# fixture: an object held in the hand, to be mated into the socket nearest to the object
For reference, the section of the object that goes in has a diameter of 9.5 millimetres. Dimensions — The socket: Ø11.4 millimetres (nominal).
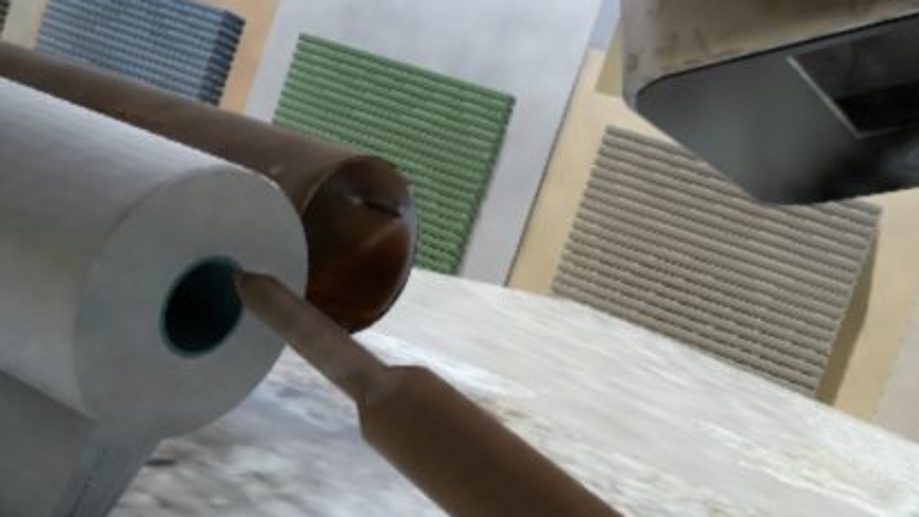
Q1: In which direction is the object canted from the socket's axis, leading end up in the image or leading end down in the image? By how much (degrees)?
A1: Up, 11°
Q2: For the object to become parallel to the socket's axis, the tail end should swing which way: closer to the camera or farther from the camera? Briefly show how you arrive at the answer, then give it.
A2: If it were straight, the object would be seen about 48° from end-on
It's seen about 40° from end-on
Its tail end leans 48 - 40 = 8° closer to the camera, so its leading end points farther from the camera
Answer: Farther
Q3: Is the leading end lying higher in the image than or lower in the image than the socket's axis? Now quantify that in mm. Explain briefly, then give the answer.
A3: Leading end at [229, 268], socket at [206, 307]
Gap along the axis ≈ 1.3 mm
Pushed straight in, it lands at [221, 264]
Its miss has a component of 45.2 px up in the image
Scale that way ≈ 8.57 px/mm
Offset = 45.2 / 8.57 = 5.3 mm
Answer: Higher, 5.3 mm
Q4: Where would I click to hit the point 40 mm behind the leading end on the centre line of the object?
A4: [453, 450]
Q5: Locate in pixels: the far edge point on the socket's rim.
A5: [237, 319]
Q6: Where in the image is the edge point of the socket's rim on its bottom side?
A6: [183, 351]
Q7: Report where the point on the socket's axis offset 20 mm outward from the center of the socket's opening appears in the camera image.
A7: [338, 367]
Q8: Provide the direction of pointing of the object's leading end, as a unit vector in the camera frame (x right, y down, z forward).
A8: [-0.74, -0.46, 0.49]
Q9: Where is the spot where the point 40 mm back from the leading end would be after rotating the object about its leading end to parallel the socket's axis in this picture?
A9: [519, 391]
